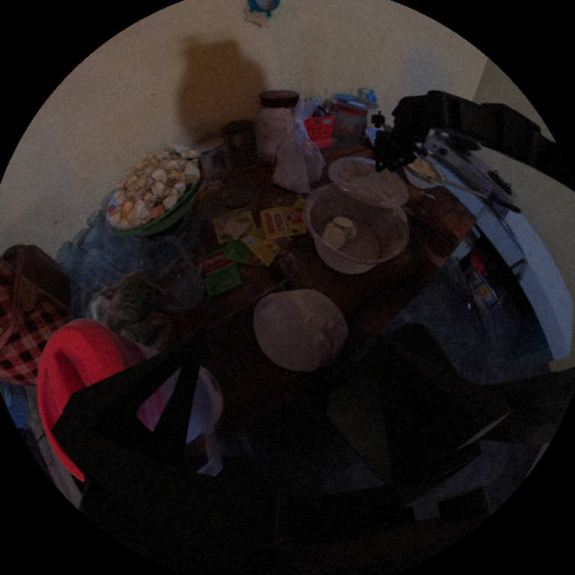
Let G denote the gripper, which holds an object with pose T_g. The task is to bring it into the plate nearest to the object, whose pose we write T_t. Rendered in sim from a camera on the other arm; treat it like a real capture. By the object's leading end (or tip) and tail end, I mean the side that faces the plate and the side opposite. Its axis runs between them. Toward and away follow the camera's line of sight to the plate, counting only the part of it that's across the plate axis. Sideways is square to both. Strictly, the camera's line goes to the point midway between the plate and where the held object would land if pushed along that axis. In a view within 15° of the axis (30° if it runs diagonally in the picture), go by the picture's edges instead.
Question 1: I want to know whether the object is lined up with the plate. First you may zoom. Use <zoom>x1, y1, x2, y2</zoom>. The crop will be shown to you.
<zoom>330, 100, 490, 260</zoom>
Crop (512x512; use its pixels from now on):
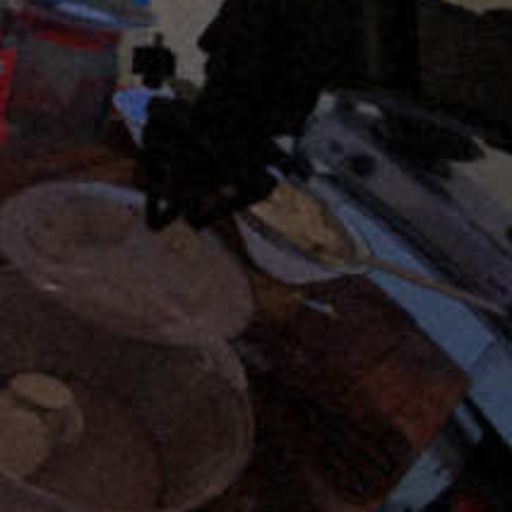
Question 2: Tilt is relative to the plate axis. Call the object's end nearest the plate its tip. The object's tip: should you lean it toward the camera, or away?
toward
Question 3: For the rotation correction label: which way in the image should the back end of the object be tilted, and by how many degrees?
Left, 6°
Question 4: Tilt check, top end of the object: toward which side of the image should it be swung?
Left
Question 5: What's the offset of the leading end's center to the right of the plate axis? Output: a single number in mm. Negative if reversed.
24.9
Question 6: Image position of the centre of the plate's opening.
(134, 255)
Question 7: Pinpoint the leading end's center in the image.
(175, 237)
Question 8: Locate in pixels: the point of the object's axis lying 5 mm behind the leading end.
(177, 232)
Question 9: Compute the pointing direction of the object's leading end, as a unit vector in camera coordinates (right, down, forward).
[-0.05, 0.31, 0.95]
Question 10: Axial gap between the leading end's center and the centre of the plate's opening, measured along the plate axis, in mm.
29.0 mm
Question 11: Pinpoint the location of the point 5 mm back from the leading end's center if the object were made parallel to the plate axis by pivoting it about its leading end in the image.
(176, 232)
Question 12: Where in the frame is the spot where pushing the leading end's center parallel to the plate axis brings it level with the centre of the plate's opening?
(164, 265)
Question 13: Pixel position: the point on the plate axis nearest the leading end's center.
(144, 226)
